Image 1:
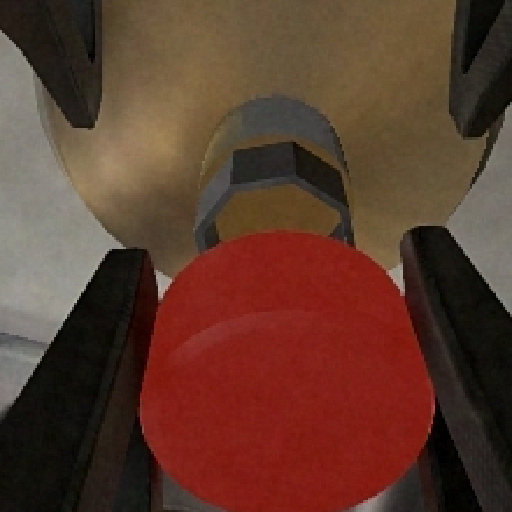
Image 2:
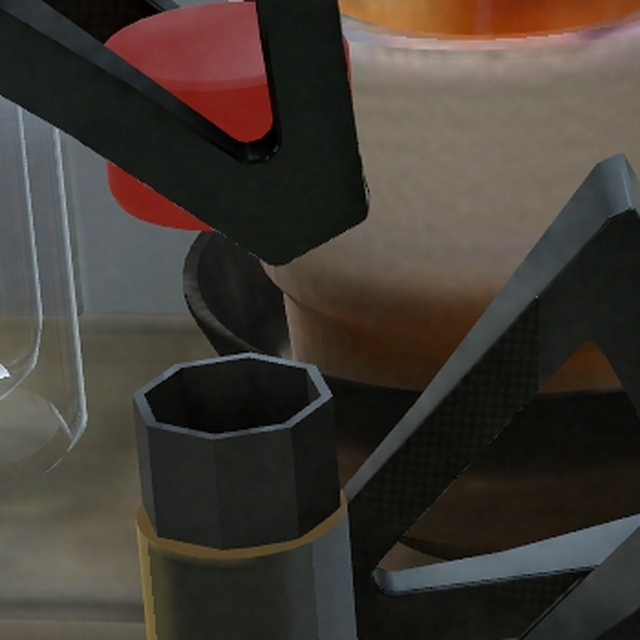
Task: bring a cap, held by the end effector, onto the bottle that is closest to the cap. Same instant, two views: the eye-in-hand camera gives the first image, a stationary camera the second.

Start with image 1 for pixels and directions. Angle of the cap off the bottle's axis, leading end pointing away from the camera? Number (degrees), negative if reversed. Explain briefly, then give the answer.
If it were straight, the cap would be seen about 33° from end-on
It's seen about 33° from end-on
Its back end leans 33 - 33 = 0°
So: 0
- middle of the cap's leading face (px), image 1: [282, 332]
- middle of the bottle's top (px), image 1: [277, 249]
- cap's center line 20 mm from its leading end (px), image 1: [288, 428]
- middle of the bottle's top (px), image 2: [231, 395]
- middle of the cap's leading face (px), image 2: [234, 186]
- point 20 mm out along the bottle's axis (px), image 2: [220, 254]
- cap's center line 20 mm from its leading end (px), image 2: [221, 40]
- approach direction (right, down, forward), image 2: [0.07, 0.91, 0.42]
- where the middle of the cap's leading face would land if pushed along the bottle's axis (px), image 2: [251, 393]
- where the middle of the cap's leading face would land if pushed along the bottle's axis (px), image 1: [277, 235]
